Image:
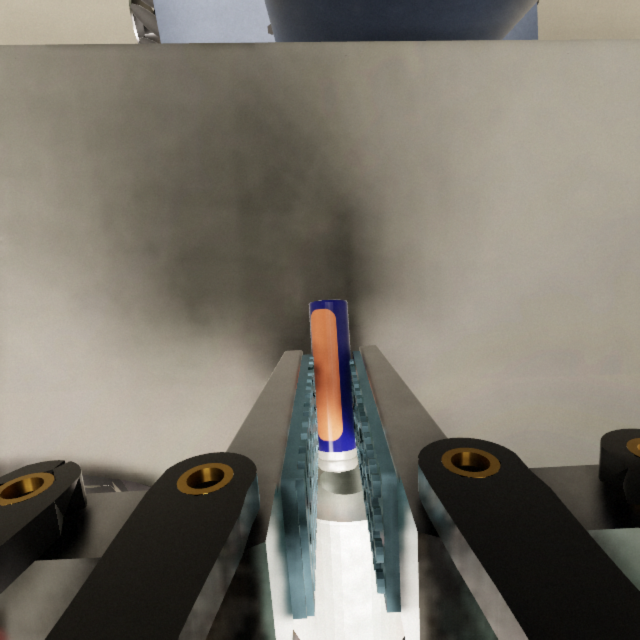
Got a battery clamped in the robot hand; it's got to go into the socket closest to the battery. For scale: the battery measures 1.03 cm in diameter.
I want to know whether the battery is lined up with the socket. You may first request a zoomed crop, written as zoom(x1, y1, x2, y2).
zoom(230, 310, 480, 560)
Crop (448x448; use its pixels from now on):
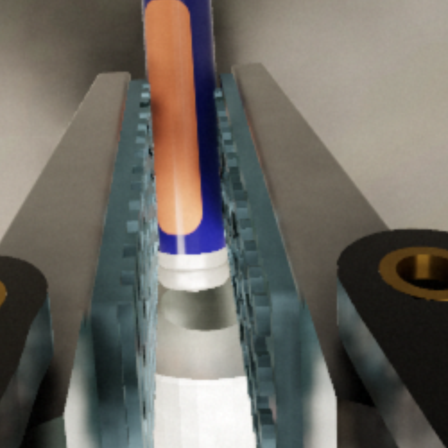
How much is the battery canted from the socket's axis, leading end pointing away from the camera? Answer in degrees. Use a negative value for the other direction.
-15
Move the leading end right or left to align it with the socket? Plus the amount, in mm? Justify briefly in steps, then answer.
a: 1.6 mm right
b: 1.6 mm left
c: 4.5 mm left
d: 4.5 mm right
Leading end at (194, 287), socket at (205, 303)
Gap along the axis ≈ 2.9 mm
Pushed straight in, it lands at (195, 305)
Its miss has a component of 10.7 px left
Scale that way ≈ 6.82 px/mm
Offset = 10.7 / 6.82 = 1.6 mm
Final answer: a
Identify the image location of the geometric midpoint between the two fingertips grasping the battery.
(185, 150)
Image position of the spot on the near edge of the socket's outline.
(207, 330)
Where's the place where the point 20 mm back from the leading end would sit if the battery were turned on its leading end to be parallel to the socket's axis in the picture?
(188, 158)
